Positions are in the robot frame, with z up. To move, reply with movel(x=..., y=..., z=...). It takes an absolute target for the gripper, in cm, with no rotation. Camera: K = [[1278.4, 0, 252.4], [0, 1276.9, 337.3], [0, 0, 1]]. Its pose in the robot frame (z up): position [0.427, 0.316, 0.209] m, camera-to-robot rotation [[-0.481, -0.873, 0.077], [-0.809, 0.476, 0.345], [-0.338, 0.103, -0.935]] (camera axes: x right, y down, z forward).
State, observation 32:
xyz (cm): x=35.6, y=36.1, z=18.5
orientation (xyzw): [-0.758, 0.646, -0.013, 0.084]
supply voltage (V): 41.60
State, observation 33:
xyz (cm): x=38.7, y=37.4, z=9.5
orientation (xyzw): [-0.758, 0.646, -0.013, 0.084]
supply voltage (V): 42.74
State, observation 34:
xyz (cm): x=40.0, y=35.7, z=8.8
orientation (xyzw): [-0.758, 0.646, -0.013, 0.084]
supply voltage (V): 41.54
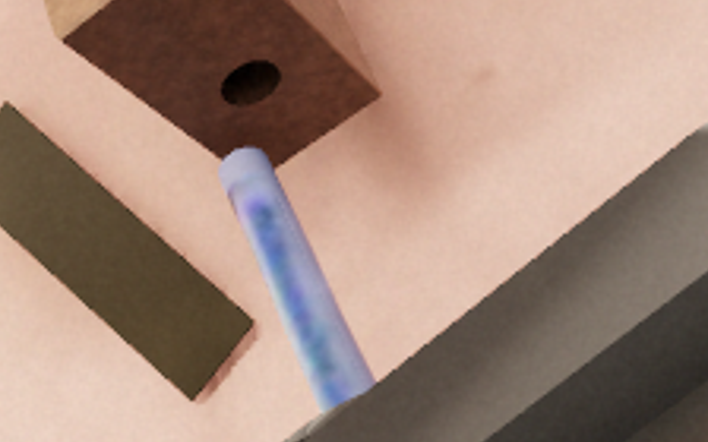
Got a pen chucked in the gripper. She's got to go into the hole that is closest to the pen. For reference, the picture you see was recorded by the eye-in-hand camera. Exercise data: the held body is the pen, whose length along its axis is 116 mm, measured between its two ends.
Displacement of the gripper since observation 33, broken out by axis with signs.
x=1.3, y=-1.7, z=-0.7
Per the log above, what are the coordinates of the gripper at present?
x=40.0, y=35.7, z=8.8
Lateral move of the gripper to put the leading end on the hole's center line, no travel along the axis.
movel(x=40.4, y=34.9, z=9.5)
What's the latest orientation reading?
[-0.758, 0.646, -0.013, 0.084]
